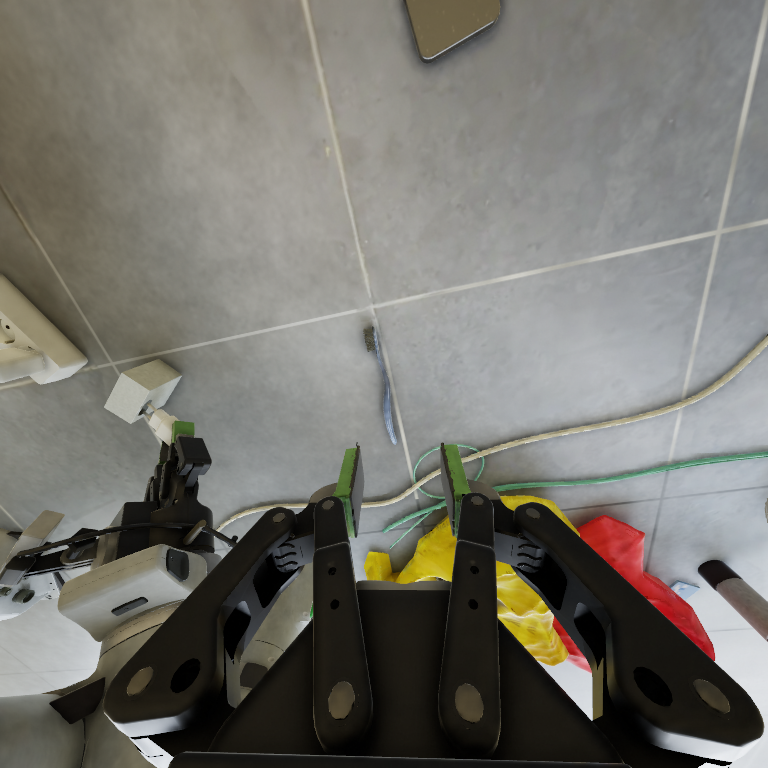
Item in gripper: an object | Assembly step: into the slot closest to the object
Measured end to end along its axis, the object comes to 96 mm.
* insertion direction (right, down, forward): [-0.75, -0.62, -0.22]
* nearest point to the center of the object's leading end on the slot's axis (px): (145, 408)
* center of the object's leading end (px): (145, 407)
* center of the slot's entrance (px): (145, 407)
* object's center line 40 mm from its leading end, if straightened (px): (172, 424)
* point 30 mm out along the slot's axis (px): (165, 420)
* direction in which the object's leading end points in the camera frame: [-0.74, -0.68, -0.03]
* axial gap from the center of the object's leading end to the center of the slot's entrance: 0.9 mm
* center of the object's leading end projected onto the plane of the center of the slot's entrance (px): (145, 407)
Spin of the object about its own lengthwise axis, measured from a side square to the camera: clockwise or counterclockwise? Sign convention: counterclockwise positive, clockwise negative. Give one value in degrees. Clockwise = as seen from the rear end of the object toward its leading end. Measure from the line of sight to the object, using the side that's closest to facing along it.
-35.7
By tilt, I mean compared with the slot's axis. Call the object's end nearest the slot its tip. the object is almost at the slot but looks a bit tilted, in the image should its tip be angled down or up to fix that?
its tip should be angled down.
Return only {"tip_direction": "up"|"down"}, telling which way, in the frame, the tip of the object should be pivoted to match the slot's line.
{"tip_direction": "down"}
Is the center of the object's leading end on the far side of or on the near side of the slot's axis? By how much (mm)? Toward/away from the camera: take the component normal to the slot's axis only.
Hard to tell from this view: probably between 10.0 mm to the near side and 8.0 mm to the far side. A closer look or another angle would help.
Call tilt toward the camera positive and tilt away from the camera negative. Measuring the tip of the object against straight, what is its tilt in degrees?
-8.4°
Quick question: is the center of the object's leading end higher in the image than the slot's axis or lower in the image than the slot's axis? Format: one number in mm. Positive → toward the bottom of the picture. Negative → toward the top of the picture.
-0.4
